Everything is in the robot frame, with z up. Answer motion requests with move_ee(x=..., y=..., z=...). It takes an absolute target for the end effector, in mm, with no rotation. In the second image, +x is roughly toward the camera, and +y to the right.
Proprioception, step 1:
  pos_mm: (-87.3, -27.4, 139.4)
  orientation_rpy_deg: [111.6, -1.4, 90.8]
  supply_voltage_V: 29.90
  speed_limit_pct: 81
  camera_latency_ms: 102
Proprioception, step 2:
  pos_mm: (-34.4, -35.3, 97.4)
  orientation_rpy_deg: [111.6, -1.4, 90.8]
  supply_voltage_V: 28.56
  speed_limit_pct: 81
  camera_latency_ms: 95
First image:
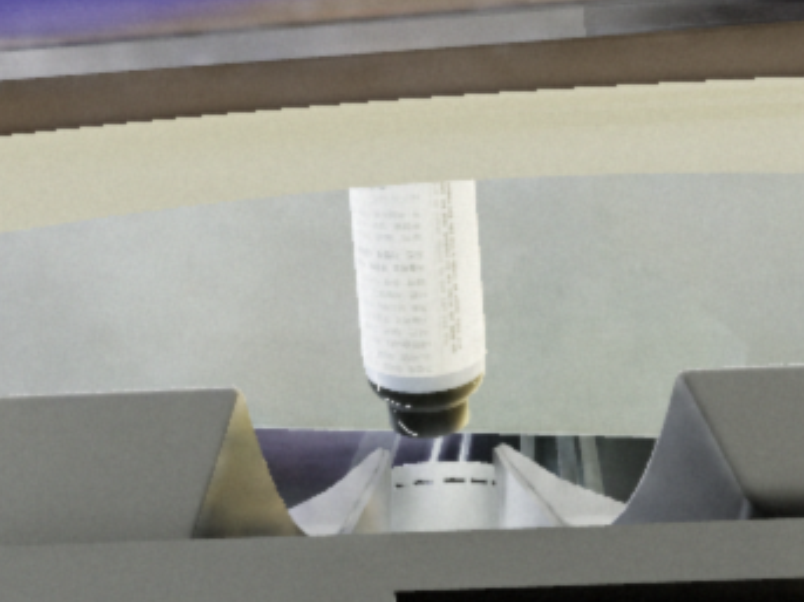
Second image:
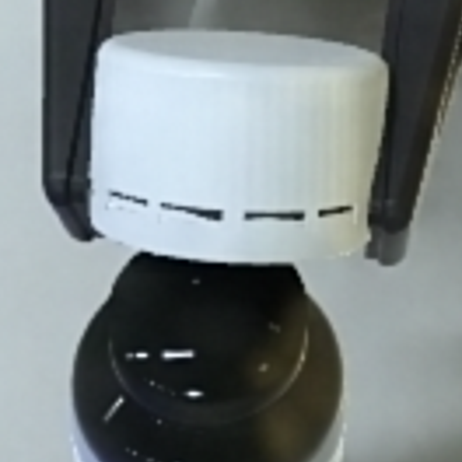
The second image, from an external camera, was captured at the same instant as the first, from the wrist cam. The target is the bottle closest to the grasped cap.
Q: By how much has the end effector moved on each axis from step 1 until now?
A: (52.9, -7.9, -42.0)
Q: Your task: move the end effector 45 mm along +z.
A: move_ee(x=-34.4, y=-35.3, z=142.4)
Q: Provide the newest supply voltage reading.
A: 28.56 V
